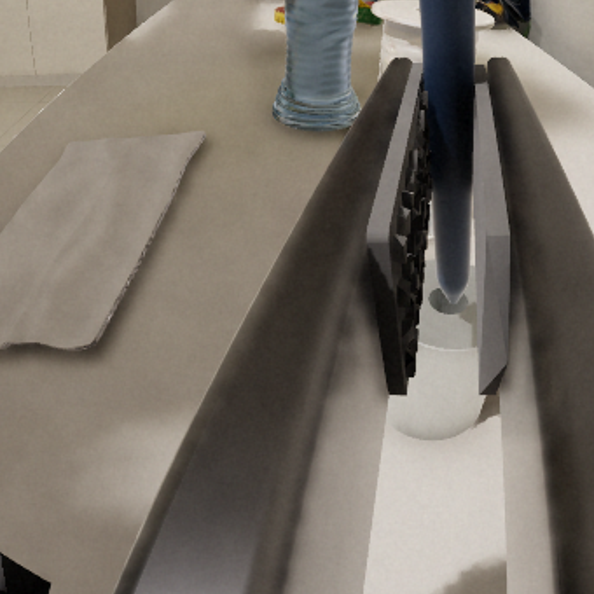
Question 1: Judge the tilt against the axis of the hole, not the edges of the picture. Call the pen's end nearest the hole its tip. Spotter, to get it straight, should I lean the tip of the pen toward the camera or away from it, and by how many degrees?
Toward the camera, 16°
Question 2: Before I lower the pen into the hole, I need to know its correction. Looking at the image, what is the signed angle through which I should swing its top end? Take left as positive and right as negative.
-6°
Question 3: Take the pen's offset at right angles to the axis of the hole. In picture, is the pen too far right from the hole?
Yes
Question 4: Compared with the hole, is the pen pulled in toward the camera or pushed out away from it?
Pulled in
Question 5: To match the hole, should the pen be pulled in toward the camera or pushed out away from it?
Pushed out
